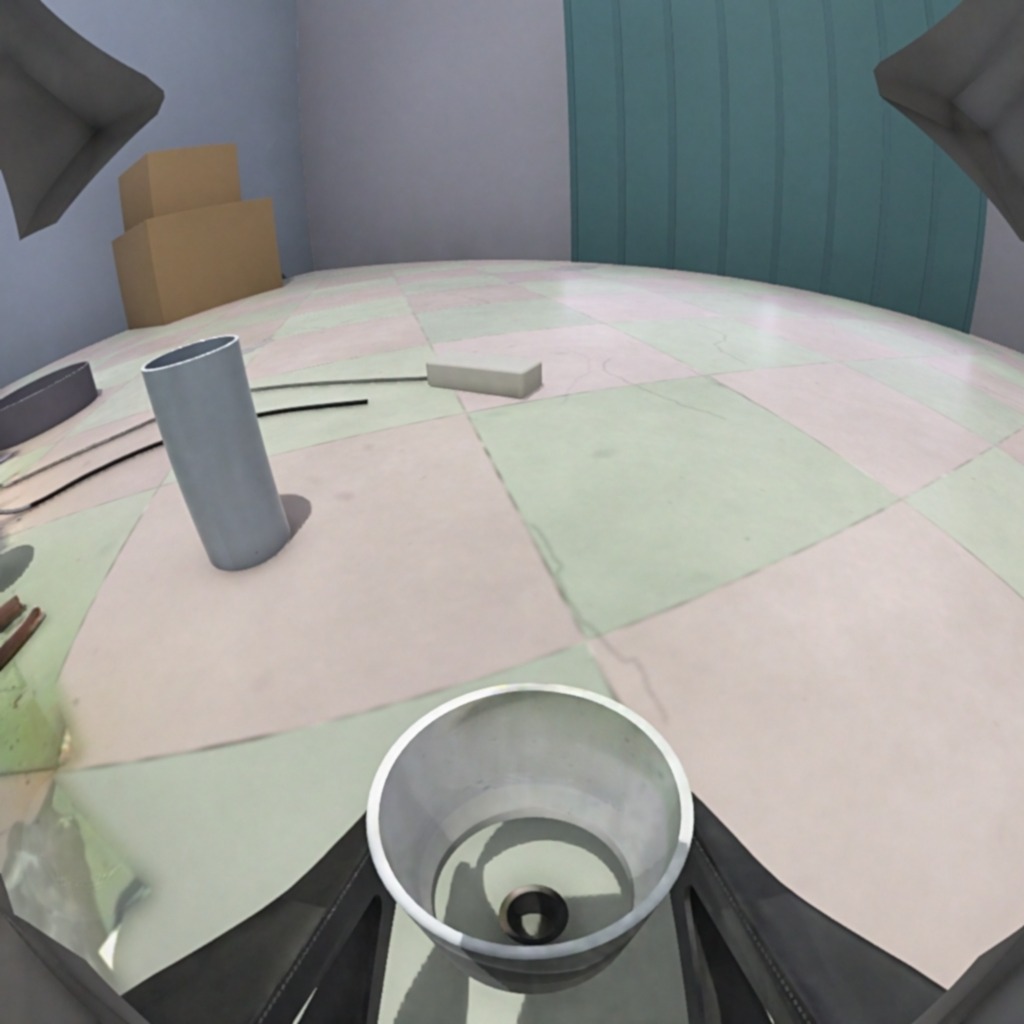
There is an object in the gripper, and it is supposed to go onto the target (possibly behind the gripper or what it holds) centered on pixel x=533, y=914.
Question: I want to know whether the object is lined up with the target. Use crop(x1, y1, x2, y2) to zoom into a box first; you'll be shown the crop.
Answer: crop(350, 674, 700, 1024)
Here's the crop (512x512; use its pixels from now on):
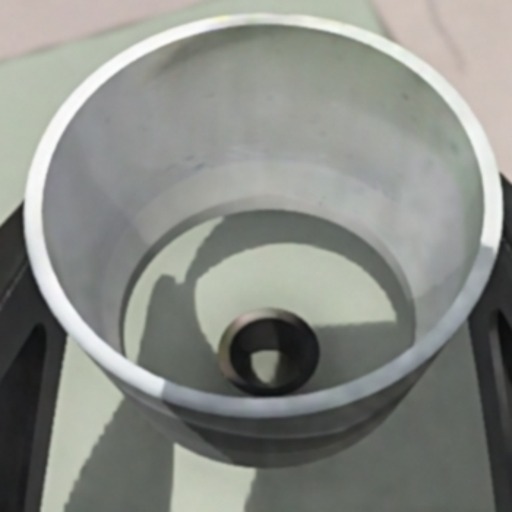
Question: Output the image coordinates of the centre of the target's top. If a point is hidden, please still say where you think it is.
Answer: (268, 351)
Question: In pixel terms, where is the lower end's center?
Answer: (267, 327)
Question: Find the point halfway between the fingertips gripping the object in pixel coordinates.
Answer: (266, 214)
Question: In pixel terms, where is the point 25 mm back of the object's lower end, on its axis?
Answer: (265, 283)
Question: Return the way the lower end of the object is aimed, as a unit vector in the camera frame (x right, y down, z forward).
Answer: [0.04, 0.87, 0.49]
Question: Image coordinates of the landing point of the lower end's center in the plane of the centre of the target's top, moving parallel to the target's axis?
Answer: (267, 332)
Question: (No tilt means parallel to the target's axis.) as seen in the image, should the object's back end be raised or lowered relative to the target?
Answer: it should be lowered.
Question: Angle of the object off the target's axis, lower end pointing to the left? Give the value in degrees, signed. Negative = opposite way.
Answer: 0
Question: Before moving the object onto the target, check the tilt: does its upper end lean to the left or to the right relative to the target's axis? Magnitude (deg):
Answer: 0°
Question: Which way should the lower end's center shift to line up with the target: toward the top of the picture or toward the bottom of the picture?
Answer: Down
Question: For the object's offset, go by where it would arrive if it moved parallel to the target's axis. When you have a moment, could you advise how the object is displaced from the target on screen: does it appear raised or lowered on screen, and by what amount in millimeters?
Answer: Raised, 3.9 mm
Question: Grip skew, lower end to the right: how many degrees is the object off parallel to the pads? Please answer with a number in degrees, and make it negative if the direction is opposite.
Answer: 0
